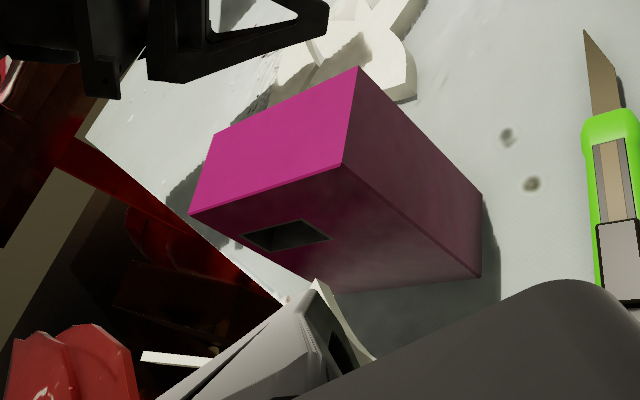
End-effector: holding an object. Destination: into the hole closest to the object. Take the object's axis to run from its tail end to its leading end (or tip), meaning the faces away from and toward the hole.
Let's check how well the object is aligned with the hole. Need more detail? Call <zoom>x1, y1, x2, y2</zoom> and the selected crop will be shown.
<zoom>200, 80, 510, 390</zoom>
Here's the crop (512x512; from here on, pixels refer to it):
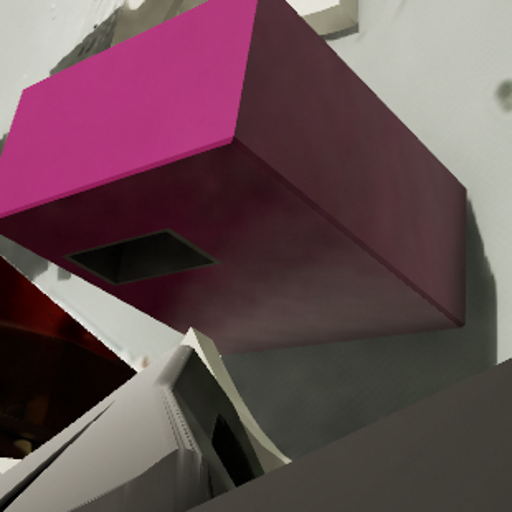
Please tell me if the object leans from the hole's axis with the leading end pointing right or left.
left
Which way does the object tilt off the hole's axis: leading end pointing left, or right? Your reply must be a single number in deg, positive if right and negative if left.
-3
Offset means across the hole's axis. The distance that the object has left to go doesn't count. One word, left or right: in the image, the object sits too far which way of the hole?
right
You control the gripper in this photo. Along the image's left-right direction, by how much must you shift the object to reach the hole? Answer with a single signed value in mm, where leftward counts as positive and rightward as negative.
+14 mm
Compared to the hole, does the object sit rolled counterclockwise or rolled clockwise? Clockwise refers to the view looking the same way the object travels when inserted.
clockwise
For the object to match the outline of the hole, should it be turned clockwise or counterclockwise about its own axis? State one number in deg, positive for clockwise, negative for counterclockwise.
-17
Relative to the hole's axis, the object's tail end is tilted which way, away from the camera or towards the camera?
away
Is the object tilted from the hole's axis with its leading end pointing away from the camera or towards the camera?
towards
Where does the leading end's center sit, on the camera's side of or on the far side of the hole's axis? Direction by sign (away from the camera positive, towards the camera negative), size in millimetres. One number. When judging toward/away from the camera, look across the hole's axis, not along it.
-6
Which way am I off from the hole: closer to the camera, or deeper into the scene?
Closer to the camera.
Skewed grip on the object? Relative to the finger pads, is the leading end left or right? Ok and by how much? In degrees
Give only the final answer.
27° right
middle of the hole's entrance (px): [139, 259]
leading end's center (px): [202, 333]
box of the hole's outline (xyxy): [68, 231, 214, 283]
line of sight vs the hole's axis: 66°
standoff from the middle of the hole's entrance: 14 mm
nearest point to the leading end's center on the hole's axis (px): [123, 328]
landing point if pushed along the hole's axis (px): [214, 261]
